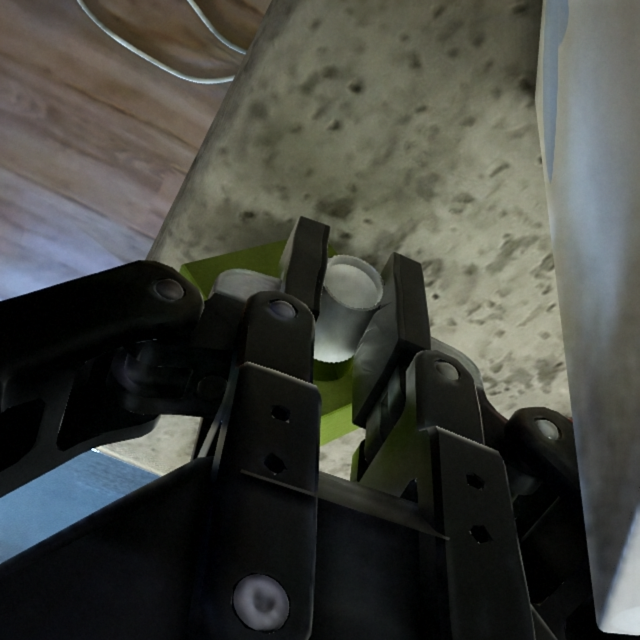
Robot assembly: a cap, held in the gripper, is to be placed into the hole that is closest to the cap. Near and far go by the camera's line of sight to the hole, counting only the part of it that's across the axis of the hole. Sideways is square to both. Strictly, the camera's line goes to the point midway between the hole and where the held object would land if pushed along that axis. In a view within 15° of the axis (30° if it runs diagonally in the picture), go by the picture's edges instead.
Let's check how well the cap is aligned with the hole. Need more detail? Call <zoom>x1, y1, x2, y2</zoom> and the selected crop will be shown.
<zoom>210, 240, 390, 420</zoom>
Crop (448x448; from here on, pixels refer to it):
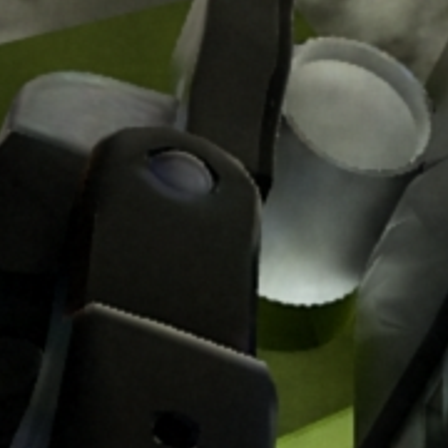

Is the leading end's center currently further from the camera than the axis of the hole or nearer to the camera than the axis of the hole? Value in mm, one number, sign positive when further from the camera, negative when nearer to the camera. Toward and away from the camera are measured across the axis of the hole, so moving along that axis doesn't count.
-2.6

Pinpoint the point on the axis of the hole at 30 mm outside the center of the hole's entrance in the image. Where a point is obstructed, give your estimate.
(382, 53)

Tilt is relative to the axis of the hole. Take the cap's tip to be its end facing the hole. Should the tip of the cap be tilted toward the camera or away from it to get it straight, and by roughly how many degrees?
Toward the camera, 4°

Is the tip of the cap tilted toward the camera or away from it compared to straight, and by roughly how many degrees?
Away from the camera, 4°

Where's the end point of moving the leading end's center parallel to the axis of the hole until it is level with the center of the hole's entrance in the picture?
(248, 281)

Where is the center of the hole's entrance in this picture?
(260, 265)

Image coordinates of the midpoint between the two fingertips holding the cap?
(334, 83)

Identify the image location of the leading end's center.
(281, 224)

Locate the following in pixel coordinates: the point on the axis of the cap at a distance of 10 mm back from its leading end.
(320, 160)

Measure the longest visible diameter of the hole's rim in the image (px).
212

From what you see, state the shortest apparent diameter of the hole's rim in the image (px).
153

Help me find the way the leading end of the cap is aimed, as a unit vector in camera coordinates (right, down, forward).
[-0.34, 0.56, 0.75]

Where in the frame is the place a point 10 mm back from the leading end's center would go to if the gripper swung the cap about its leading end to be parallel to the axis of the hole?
(320, 154)

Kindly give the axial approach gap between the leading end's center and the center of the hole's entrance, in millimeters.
8.9
